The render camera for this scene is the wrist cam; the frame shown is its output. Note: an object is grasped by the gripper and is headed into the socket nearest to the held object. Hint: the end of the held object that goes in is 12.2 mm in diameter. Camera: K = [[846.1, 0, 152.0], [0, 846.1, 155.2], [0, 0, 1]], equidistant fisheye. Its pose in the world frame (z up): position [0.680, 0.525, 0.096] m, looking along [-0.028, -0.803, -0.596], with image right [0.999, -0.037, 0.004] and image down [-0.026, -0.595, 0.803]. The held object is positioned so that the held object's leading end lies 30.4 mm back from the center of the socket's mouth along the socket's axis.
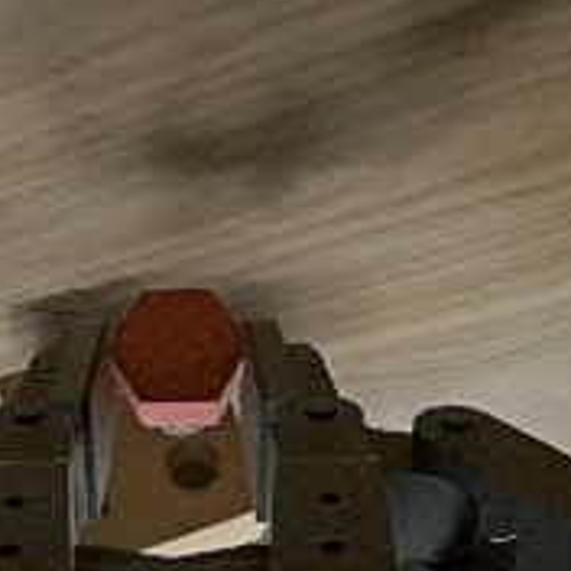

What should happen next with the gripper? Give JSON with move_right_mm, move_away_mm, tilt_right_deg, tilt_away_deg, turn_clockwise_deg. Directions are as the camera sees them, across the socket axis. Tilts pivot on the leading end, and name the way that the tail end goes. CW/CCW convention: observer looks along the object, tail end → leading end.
{"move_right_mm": 2.4, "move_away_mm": -3.6, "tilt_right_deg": 1, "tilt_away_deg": 0, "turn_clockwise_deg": 0}
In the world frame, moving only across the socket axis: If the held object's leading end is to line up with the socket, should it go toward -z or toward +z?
+z
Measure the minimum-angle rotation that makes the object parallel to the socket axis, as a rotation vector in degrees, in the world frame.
[0, 0, -1]
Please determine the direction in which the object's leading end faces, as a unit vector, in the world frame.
[0.01, -1.00, 0.00]
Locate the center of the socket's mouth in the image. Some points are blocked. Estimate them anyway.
(192, 464)
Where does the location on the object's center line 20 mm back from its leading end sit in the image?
(179, 374)
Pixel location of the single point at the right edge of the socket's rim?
(220, 464)
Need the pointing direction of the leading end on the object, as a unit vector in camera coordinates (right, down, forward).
[0.05, 0.60, 0.80]
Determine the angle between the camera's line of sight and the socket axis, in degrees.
15.6
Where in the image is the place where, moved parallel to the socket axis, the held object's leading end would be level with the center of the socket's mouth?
(182, 450)
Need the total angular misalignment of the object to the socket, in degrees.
0.8
